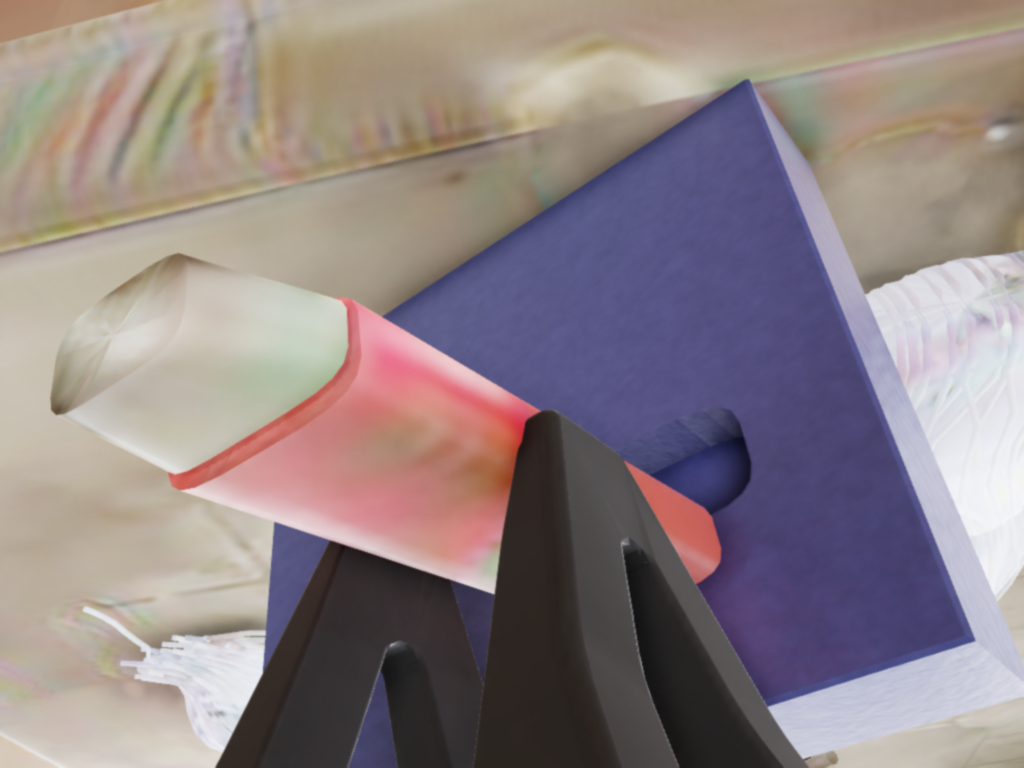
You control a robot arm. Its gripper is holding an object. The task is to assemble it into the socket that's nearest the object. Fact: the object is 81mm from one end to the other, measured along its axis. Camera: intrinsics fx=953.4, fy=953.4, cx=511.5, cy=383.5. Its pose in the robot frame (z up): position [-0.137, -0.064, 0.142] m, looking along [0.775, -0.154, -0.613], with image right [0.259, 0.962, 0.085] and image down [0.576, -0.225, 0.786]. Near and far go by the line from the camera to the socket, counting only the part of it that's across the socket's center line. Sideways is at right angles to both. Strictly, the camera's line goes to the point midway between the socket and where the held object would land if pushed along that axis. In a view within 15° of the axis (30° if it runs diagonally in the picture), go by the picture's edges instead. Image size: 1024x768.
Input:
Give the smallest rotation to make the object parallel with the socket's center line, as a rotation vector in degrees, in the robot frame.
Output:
[2, -6, 1]
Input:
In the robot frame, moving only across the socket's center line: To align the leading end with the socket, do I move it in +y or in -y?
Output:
+y
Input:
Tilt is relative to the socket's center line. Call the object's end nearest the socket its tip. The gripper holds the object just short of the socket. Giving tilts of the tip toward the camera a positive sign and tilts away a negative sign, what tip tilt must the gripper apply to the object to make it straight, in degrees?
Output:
+5.5°
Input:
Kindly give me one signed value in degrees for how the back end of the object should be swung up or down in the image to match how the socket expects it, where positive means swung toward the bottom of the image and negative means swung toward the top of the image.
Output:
-3.2°
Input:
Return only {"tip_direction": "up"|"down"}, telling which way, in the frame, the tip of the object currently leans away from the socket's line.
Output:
{"tip_direction": "up"}
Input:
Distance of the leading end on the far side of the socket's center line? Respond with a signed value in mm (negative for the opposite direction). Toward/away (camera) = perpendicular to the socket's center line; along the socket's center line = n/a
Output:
-8.0
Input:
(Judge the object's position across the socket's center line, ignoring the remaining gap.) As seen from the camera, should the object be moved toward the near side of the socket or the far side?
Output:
far
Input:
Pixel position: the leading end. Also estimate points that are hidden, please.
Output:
(637,565)
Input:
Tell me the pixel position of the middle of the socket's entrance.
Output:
(652,484)
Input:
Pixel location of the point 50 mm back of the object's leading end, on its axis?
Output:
(390,455)
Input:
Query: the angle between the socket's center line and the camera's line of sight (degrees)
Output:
39.3°
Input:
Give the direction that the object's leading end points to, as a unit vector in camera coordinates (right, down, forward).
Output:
[0.59, 0.36, 0.72]
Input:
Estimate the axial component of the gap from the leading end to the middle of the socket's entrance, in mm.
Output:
3.2 mm
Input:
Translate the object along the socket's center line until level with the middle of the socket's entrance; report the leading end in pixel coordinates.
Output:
(649,572)
